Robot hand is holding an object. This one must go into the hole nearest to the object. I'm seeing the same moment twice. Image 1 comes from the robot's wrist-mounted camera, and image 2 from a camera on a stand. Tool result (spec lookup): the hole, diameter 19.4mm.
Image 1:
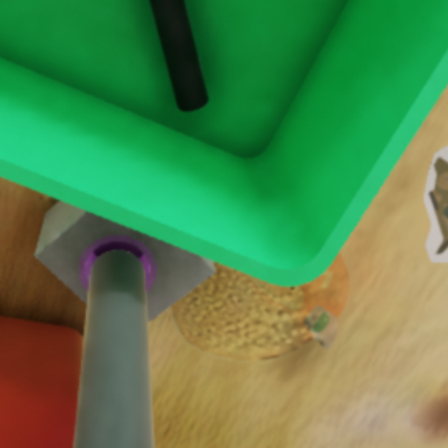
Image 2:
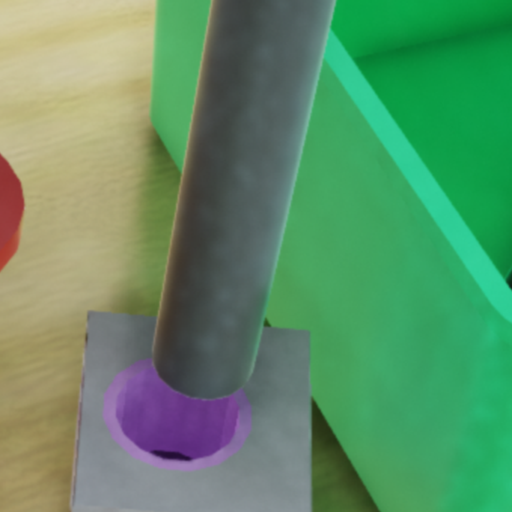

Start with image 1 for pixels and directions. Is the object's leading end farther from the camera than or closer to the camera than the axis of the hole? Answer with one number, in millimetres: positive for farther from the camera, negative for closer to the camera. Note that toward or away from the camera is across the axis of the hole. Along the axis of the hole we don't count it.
-3.8
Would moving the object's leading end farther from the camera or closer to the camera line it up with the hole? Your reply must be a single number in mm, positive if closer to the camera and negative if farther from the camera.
-3.8
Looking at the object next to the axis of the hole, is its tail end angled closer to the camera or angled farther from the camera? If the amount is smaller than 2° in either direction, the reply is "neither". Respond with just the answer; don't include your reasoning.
neither
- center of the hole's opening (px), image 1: (117, 270)
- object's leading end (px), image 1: (117, 272)
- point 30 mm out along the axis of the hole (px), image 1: (115, 323)
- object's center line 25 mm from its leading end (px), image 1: (116, 315)
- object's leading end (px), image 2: (201, 366)
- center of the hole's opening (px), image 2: (177, 411)
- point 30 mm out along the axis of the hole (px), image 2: (197, 281)
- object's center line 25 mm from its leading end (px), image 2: (223, 254)
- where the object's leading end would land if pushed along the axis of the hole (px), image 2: (195, 400)
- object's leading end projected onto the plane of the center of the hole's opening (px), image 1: (118, 259)
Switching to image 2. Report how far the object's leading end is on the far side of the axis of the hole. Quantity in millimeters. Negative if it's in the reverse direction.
2.9
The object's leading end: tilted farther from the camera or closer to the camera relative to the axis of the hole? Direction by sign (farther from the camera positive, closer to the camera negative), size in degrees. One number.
-0.7
